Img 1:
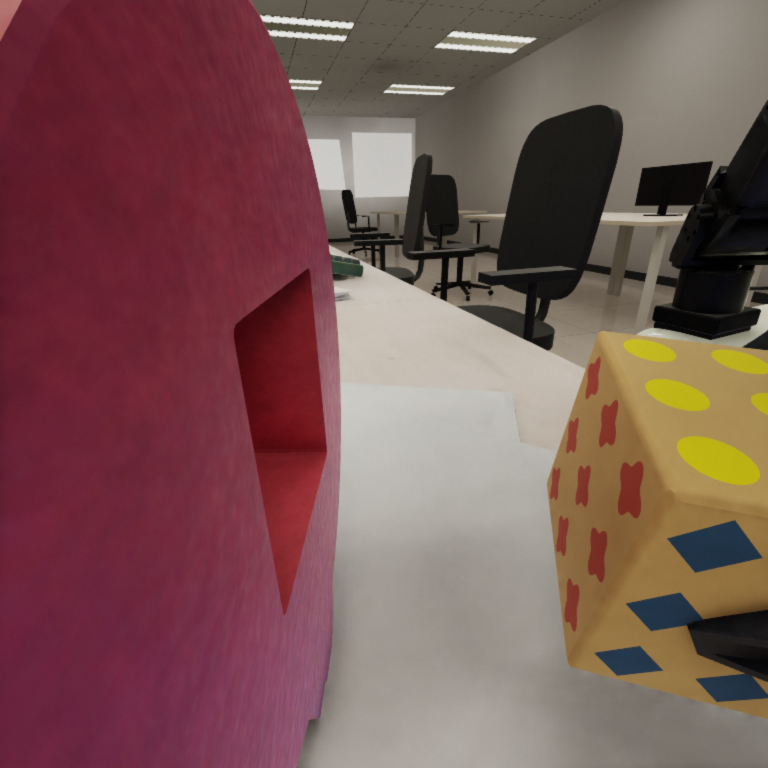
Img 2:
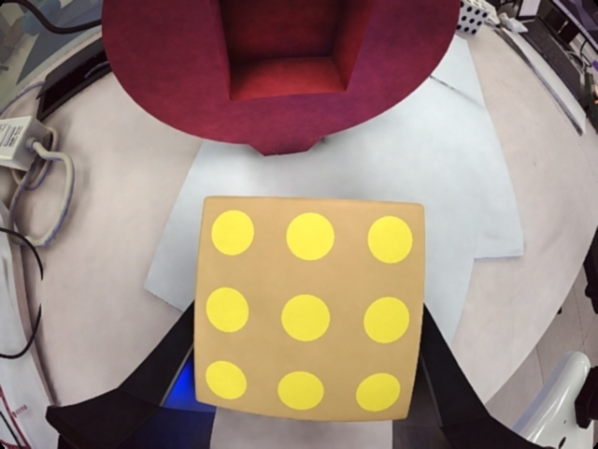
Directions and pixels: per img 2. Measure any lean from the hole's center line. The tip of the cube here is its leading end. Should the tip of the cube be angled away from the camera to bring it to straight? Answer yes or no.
yes
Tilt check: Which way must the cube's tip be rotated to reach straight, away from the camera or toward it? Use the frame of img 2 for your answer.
The tip must be rotated 2° away from the camera.
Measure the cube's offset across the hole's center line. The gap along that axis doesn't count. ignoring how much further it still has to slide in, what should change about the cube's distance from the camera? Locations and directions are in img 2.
make it closer
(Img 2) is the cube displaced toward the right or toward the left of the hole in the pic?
toward the left
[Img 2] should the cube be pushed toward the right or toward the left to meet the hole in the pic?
toward the right
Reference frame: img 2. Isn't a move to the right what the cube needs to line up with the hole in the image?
Yes
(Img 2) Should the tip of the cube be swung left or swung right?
It should be swung left.
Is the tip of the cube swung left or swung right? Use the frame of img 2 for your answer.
It's swung right.
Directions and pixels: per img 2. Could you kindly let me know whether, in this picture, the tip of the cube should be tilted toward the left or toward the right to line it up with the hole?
The tip should be tilted toward the left.
